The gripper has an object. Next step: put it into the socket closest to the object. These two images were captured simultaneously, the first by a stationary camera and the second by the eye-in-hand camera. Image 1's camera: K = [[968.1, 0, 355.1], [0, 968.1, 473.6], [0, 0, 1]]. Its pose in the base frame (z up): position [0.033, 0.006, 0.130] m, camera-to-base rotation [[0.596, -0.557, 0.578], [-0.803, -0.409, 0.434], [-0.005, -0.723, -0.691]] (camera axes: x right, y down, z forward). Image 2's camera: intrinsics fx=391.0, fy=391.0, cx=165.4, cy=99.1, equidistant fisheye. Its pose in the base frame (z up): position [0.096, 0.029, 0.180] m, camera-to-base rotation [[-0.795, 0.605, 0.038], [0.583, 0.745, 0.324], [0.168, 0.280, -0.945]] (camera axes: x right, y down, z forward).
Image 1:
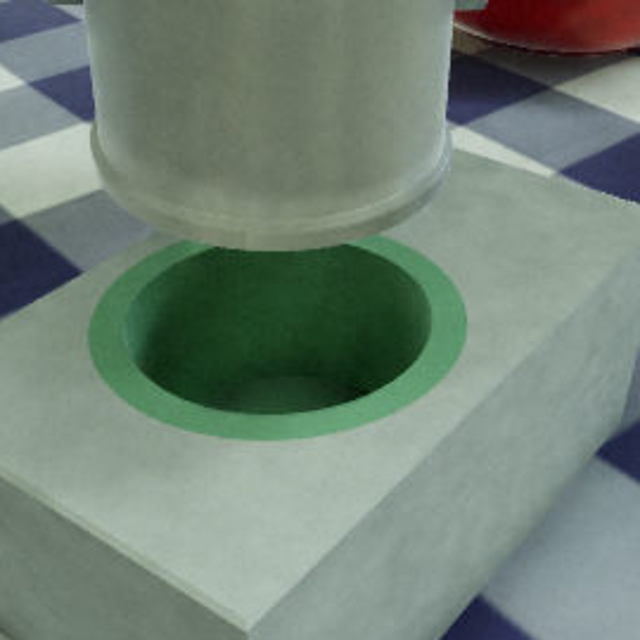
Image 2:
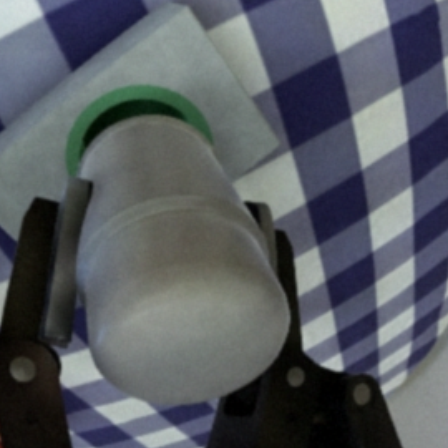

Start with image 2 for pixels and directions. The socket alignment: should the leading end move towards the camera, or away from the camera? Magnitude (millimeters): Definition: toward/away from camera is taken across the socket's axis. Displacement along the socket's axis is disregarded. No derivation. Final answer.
Away, 3.3 mm
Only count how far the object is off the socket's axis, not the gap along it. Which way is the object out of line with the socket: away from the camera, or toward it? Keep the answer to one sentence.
It is out of line toward the camera.
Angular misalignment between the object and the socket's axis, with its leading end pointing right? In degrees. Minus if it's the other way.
0
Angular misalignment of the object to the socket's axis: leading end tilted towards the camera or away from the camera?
Away
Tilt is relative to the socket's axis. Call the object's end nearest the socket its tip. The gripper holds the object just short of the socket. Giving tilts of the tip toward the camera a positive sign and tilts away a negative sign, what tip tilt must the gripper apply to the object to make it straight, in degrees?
+5°
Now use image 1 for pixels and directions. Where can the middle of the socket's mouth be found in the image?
(279,315)
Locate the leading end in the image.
(273,147)
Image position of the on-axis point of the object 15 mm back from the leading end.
(271,28)
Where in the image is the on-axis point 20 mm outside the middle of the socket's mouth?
(270,191)
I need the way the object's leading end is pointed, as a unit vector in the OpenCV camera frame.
[-0.04, 0.66, 0.75]
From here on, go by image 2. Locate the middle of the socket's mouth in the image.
(140,158)
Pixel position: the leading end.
(149,186)
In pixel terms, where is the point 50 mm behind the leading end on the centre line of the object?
(177,288)
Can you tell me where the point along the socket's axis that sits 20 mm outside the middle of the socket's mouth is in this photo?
(147,183)
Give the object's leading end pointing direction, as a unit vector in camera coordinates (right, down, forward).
[-0.14, -0.19, 0.97]
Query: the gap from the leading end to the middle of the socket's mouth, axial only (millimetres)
27.7 mm
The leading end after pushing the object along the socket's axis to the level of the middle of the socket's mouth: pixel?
(140,149)
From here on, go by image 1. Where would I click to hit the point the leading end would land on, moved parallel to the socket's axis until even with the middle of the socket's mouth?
(285,327)
